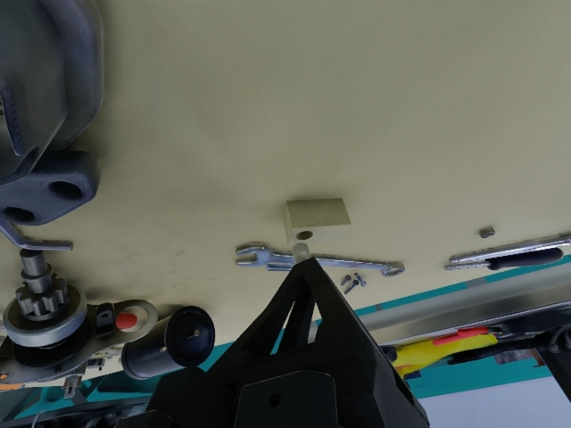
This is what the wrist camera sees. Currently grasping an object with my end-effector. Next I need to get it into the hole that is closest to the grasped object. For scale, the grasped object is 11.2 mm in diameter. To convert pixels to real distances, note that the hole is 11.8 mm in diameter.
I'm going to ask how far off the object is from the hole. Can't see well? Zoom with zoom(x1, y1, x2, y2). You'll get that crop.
zoom(230, 190, 330, 290)
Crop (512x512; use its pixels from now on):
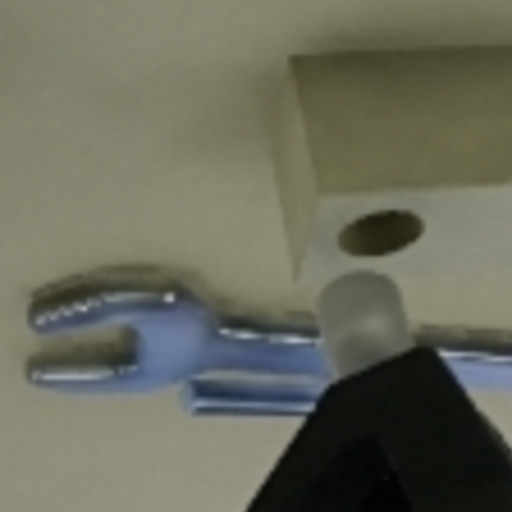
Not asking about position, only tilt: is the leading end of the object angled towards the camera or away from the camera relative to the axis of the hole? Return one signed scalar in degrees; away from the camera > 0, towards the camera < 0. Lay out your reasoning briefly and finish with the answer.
If it were straight, the object would be seen about 64° from end-on
It's seen about 43° from end-on
Its rear end leans 64 - 43 = 21° towards the camera, so its leading end points away from the camera
Final answer: 21
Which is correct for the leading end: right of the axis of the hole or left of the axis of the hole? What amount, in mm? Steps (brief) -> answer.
Leading end at [358, 302], hole at [380, 234]
Gap along the axis ≈ 9.1 mm
Pushed straight in, it lands at [345, 242]
Its miss has a component of 35.4 px left
Scale that way ≈ 7.55 px/mm
Offset = 35.4 / 7.55 = 4.7 mm
Final answer: Left, 4.7 mm
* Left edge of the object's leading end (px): [316, 312]
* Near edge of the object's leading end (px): [351, 270]
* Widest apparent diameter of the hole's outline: 89 px
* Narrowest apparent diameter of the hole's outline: 43 px
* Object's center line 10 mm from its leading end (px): [370, 357]
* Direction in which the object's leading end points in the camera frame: [-0.10, -0.56, 0.82]
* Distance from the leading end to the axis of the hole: 4.7 mm
